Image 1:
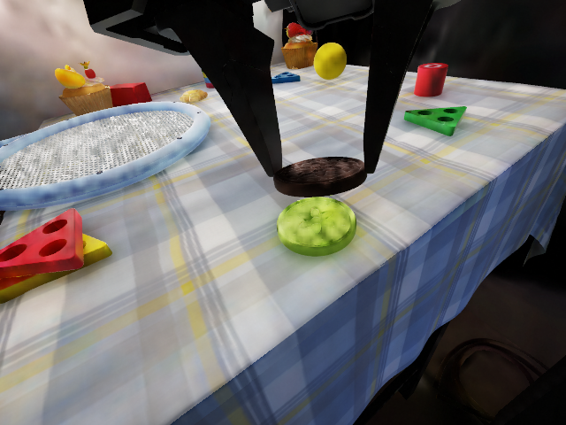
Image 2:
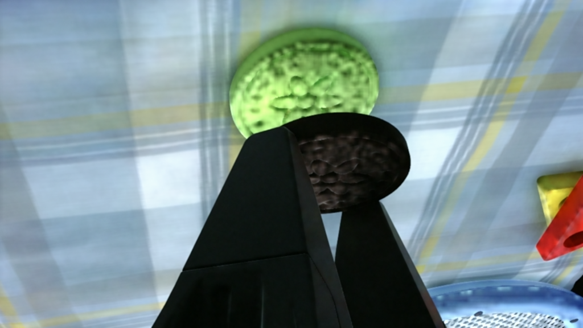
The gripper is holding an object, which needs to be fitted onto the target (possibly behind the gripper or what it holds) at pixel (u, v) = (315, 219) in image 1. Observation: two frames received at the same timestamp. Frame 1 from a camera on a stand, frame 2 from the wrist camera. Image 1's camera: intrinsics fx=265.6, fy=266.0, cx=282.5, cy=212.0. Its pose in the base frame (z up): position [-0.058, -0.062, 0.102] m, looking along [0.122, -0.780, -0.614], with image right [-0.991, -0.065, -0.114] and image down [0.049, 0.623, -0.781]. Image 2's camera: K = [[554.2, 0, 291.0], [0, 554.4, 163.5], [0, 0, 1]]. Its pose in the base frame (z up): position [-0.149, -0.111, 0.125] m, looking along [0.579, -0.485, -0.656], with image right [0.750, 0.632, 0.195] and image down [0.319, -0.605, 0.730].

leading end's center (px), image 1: (319, 181)
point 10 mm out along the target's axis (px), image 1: (314, 204)
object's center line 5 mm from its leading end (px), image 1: (318, 171)
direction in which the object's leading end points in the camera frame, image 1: [0.17, 0.89, 0.43]
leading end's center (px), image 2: (328, 158)
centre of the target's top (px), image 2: (307, 102)
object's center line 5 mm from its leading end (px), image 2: (331, 175)
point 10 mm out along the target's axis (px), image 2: (314, 126)
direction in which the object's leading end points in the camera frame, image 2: [-0.12, -0.86, 0.49]
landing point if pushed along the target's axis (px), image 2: (306, 93)
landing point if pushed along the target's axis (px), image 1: (320, 222)
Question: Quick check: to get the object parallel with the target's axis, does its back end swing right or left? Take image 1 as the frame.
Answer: right
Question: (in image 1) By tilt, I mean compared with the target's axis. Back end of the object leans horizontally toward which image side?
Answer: Left
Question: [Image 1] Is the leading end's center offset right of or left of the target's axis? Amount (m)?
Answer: right, 0.0027 m
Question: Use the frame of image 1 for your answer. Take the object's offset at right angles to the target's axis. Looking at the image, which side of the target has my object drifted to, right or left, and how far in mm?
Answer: Right, 2.7 mm
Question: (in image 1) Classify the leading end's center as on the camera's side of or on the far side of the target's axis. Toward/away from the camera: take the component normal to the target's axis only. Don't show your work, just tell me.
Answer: camera's side
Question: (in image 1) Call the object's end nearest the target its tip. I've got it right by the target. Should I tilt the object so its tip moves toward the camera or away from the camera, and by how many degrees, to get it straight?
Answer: Tip away from the camera, 12°
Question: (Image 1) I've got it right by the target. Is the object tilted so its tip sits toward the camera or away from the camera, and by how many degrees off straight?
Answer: Tip toward the camera, 12°
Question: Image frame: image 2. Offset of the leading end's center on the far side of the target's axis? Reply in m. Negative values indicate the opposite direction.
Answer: -0.0037
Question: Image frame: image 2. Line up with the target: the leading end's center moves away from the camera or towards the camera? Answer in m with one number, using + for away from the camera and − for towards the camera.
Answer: 0.0037
